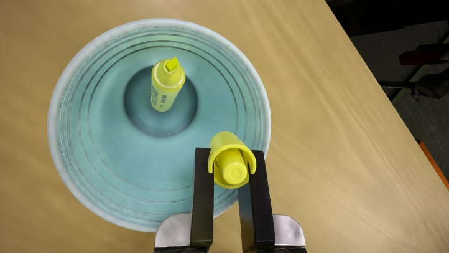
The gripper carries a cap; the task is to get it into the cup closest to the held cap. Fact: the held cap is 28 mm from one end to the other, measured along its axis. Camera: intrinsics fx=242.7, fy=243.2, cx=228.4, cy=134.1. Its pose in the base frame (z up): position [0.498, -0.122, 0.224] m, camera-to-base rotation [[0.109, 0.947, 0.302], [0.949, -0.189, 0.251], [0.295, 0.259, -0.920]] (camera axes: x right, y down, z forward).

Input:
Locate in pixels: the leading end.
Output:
(224, 146)
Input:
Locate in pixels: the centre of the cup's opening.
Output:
(173, 137)
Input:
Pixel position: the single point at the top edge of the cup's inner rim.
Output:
(166, 25)
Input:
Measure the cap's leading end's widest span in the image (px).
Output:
32 px
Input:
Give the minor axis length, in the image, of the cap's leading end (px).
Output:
29 px
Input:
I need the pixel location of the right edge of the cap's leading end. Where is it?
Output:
(240, 146)
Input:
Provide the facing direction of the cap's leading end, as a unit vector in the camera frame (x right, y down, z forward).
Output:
[-0.15, -0.30, 0.94]
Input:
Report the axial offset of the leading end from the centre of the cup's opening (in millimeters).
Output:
2.4 mm
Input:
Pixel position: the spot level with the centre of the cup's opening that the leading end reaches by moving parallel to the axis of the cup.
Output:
(223, 145)
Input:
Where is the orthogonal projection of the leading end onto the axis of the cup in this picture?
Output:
(174, 139)
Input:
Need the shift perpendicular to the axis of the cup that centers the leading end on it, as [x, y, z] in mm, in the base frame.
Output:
[-8.2, -21.9, 0.0]
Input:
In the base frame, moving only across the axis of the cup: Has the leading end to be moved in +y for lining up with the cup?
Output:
No
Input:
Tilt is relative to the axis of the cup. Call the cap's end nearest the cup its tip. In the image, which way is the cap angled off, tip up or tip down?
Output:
Tip up
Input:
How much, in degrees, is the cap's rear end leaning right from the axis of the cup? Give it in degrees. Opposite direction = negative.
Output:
-9
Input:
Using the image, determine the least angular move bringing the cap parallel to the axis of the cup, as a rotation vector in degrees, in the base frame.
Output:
[-9, -1, 0]
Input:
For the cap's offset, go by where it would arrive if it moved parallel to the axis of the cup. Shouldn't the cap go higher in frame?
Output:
Yes
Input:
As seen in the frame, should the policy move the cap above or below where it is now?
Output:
Above
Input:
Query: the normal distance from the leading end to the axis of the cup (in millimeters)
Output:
23.4 mm
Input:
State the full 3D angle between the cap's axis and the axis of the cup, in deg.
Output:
9 degrees
